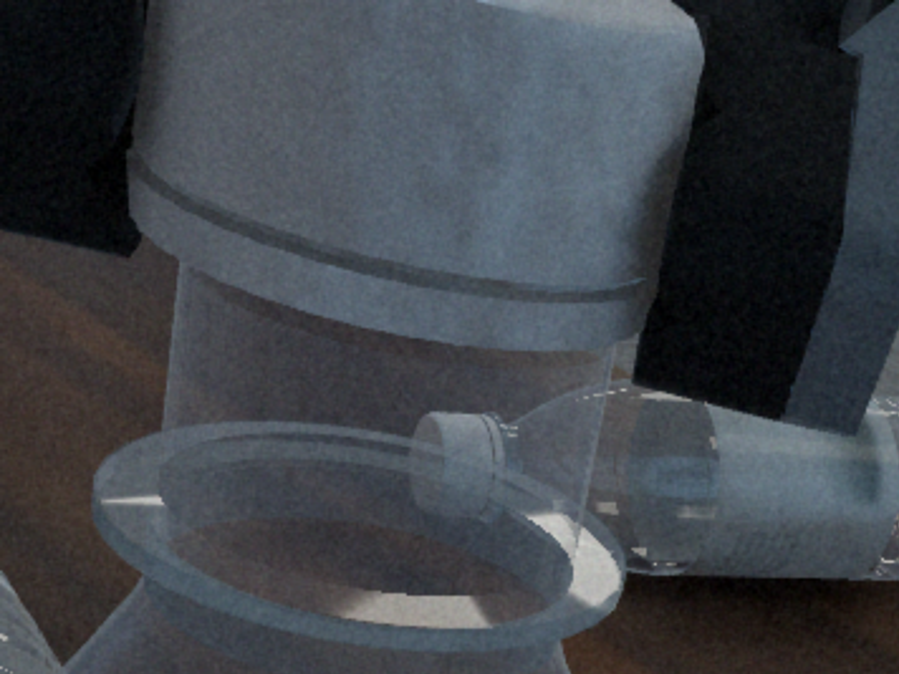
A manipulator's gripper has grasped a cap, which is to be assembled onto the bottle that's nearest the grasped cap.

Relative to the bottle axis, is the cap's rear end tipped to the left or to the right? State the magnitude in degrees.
0°
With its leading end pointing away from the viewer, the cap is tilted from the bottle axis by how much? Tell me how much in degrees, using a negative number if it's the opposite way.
+1
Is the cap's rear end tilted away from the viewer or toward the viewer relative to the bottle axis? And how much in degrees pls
1° toward
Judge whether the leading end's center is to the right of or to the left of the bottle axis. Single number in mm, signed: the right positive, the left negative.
-0.7
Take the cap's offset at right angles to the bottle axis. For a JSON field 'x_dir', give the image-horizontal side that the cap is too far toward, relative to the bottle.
left
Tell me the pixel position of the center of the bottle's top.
[374, 509]
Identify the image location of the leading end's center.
[400, 257]
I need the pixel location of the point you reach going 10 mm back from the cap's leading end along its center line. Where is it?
[426, 94]
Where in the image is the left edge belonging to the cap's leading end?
[127, 197]
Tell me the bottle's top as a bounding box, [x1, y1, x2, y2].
[96, 415, 626, 619]
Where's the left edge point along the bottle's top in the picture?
[99, 461]
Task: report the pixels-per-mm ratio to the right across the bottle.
16.2
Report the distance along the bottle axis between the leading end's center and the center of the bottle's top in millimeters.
16.5 mm
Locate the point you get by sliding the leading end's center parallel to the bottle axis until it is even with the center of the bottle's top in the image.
[363, 505]
